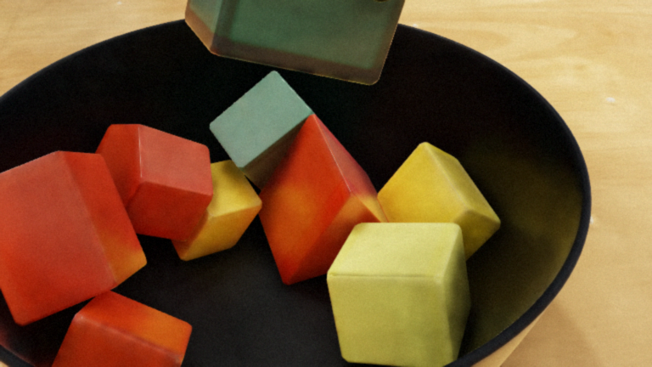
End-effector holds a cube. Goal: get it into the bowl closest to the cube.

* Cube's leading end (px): [279, 53]
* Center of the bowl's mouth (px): [268, 133]
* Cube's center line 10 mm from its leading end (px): [291, 11]
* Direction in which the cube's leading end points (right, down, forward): [-0.30, 0.88, 0.38]
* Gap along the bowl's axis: 29.9 mm
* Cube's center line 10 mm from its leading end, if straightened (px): [277, 12]
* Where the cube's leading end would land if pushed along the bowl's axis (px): [284, 156]
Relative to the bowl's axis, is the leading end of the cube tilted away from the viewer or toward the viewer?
Toward
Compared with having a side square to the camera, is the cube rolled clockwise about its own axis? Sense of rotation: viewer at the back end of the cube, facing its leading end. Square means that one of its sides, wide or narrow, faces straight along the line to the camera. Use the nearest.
No
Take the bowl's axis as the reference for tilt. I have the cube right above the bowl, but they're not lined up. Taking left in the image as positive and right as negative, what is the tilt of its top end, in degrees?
-18°
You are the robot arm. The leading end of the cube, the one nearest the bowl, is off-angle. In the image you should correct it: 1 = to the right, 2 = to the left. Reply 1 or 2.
1
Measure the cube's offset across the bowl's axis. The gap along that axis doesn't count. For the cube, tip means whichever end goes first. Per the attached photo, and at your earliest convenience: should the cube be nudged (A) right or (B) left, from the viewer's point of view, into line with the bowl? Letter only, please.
B
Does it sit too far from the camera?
No.
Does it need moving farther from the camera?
Yes.
